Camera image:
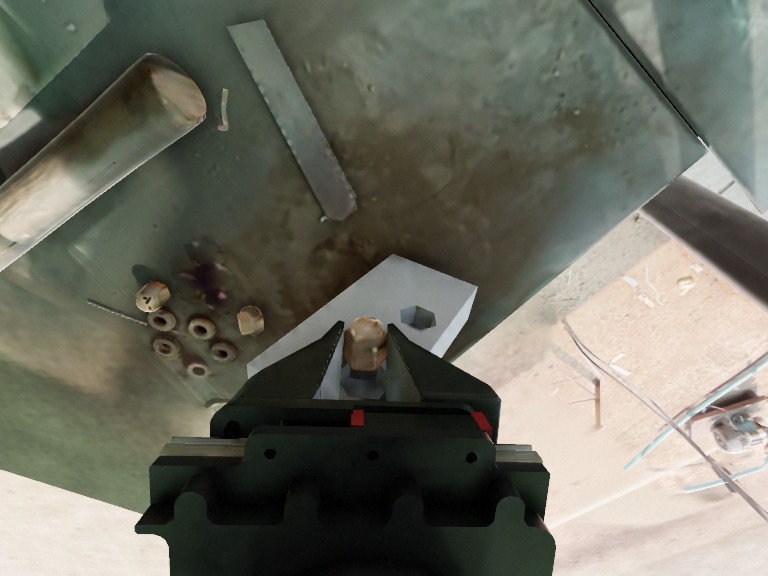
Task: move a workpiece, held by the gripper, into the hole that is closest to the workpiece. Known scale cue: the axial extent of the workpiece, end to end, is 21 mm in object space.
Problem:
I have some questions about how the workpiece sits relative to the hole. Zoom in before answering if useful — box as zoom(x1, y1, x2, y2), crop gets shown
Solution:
zoom(300, 290, 420, 410)
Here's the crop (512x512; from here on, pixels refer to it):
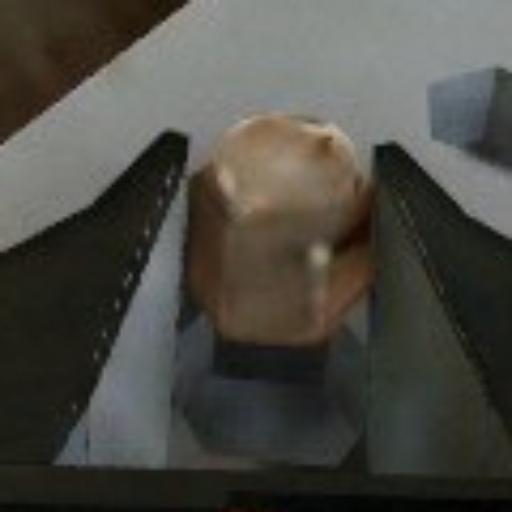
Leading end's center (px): (274, 295)
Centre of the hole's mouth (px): (274, 377)
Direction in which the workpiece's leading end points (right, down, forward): [-0.10, 0.86, 0.49]
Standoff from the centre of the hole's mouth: 6.5 mm
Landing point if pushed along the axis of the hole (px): (268, 339)
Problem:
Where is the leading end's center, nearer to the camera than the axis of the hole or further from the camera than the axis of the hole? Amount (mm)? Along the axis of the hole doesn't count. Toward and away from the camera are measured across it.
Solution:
Further, 5.2 mm
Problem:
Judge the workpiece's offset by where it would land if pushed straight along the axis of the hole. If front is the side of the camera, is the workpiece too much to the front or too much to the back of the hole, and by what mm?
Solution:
Too much to the back, 5.2 mm.
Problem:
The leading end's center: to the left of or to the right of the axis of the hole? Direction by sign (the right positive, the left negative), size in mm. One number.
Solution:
-1.1
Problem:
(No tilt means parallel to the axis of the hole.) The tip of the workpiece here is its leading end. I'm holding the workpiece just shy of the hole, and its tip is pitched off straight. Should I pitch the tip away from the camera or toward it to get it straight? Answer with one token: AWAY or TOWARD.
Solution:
AWAY
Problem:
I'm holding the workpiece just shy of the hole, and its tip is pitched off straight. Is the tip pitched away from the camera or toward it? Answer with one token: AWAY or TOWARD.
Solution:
TOWARD
